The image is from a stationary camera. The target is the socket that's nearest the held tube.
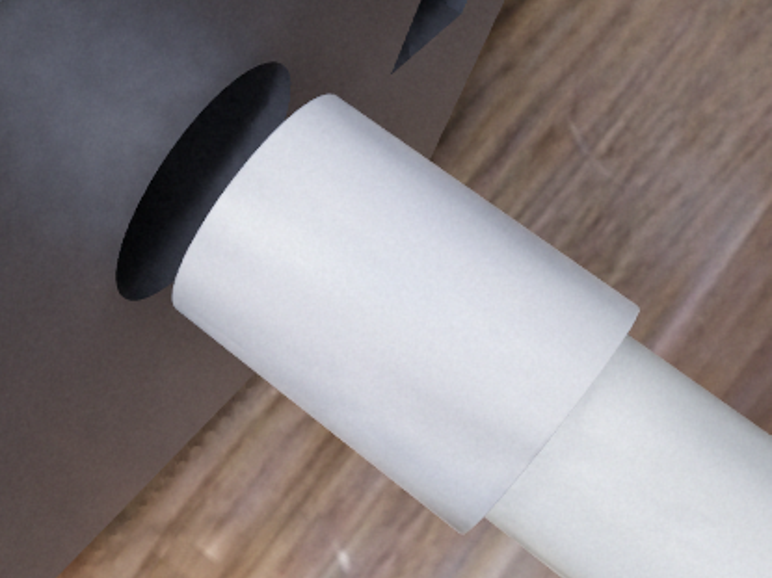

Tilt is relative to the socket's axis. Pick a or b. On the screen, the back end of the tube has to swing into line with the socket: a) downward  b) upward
b

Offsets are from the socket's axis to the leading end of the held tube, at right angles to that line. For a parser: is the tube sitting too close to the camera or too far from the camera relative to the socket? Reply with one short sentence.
It is too far from the camera.

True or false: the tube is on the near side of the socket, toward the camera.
False

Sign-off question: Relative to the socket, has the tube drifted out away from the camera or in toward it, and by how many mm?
Out away from the camera, 2.0 mm

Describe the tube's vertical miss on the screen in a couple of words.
Too far up

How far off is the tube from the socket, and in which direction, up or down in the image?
1.5 mm up

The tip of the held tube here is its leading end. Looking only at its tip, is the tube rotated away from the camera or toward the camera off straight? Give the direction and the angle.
Toward the camera, 3°

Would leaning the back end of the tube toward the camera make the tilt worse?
No
